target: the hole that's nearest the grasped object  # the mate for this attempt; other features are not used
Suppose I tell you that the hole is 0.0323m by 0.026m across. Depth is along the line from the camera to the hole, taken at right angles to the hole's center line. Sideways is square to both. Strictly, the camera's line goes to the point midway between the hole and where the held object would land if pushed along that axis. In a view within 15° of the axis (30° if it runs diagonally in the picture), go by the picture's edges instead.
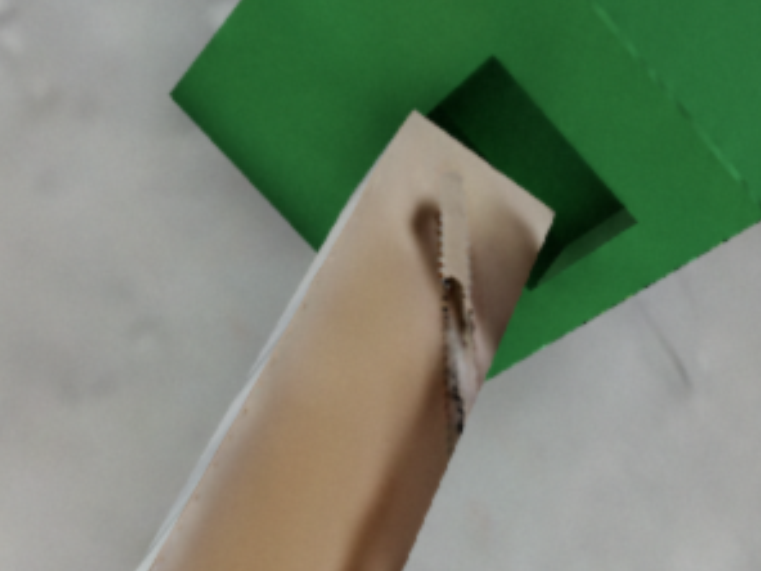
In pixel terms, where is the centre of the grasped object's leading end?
(452, 202)

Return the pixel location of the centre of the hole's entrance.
(512, 181)

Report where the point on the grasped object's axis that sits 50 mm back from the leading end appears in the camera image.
(330, 419)

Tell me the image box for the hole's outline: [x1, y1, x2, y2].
[395, 53, 638, 292]

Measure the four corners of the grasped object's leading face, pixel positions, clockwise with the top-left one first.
(415, 106), (556, 212), (484, 289), (353, 191)

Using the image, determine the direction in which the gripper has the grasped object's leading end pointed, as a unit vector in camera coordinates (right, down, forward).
[0.38, -0.73, 0.56]

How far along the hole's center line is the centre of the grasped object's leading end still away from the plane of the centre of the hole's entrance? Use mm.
6.7 mm

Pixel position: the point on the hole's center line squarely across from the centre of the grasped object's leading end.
(492, 205)

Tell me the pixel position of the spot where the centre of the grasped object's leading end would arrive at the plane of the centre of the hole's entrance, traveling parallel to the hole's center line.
(472, 178)

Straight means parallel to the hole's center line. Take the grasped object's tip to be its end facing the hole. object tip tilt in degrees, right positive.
-8

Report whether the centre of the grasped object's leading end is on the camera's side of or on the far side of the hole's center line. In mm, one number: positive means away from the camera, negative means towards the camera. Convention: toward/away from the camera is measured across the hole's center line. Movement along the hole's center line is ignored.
+5.1

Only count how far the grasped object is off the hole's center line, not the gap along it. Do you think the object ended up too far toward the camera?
No

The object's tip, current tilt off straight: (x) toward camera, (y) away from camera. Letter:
y

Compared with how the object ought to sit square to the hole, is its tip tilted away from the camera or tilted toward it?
Away from the camera

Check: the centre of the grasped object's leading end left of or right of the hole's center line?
left

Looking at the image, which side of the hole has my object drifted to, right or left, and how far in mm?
Left, 5.0 mm

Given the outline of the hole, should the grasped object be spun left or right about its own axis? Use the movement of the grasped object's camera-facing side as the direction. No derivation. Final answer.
right

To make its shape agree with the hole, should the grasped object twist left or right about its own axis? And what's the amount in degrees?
right, 8°
